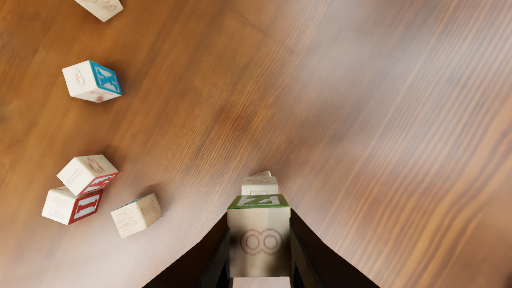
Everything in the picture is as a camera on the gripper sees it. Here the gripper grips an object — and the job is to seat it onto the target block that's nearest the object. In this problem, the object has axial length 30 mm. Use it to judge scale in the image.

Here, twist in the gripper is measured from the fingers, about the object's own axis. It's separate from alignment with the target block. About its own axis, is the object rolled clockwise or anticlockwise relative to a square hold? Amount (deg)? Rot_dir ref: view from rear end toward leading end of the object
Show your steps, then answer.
Across its leading end, its midline runs from (237, 219) to (284, 217)
Square in the fingers, that would run from (237, 218) to (284, 218)
So it's rolled about 2° anticlockwise
So: 2° anticlockwise
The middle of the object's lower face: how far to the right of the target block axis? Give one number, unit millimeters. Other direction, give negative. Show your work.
Leading end at (260, 218), target block at (260, 202)
Gap along the axis ≈ 25.6 mm
Pushed straight on, it lands at (260, 202)
Its miss has a component of 0.5 px to the right
Scale that way ≈ 1.23 px/mm
Offset = 0.5 / 1.23 = 0.4 mm
So: 0.4
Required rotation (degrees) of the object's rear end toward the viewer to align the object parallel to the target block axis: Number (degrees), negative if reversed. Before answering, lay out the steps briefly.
Leading end at (260, 218)
30 mm back along its center line: (259, 241)
If it were straight, that would be at (260, 251)
The difference has a component of 9.3 px toward the viewer
At about 2.14 px/mm, that's 9.3 / 2.14 = 4.3 mm
Its rear end leans asin(4.3 / 30) = 8° that way, so its leading end points away from the viewer
So: -8
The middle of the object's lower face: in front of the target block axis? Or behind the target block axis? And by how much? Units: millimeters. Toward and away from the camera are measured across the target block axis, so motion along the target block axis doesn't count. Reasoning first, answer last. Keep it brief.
Leading end at (260, 218), target block at (260, 202)
Gap along the axis ≈ 25.6 mm
Pushed straight on, it lands at (260, 202)
Its miss has a component of 0.1 px toward the viewer
Scale that way ≈ 1.22 px/mm
Offset = 0.1 / 1.22 = 0.1 mm
So: 0.1 mm in front
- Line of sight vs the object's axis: 19°
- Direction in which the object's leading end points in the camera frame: [0.05, 0.12, 0.99]
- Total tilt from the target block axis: 8°
